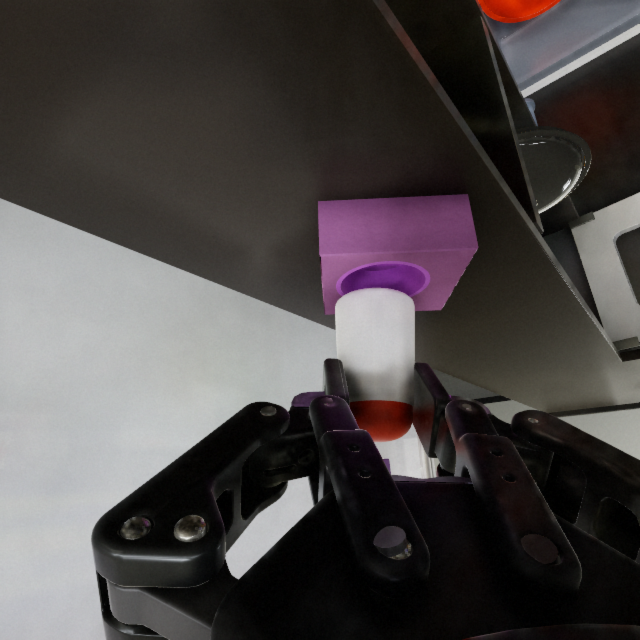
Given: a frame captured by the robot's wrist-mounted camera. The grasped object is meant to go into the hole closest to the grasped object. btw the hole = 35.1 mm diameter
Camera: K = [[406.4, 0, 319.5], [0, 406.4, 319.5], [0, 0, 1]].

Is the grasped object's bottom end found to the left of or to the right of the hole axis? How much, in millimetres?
Left, 4.2 mm
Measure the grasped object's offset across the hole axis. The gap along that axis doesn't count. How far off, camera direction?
10.4 mm too far from the camera.
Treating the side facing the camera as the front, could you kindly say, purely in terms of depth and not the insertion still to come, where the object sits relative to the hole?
Behind it
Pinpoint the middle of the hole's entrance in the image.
(382, 284)
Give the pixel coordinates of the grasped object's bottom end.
(374, 303)
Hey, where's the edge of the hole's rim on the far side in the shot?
(383, 301)
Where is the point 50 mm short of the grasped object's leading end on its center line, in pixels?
(376, 418)
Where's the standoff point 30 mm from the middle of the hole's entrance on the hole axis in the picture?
(388, 353)
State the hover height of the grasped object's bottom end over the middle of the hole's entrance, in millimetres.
3.5 mm
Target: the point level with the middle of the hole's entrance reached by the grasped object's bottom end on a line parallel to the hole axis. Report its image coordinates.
(373, 296)
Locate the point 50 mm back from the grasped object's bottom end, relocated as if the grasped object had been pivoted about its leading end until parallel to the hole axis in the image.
(383, 418)
